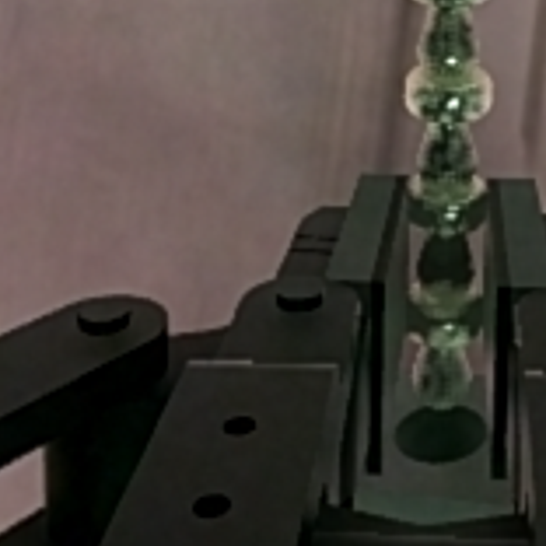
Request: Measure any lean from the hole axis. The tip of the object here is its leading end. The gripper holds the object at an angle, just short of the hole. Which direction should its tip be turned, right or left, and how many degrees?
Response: Right, 5 degrees

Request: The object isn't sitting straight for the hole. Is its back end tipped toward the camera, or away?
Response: Toward

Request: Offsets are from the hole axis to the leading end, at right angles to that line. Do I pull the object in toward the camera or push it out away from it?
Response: Pull it in toward the camera, 5.0 mm.

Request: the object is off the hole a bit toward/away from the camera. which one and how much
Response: away, 5.0 mm
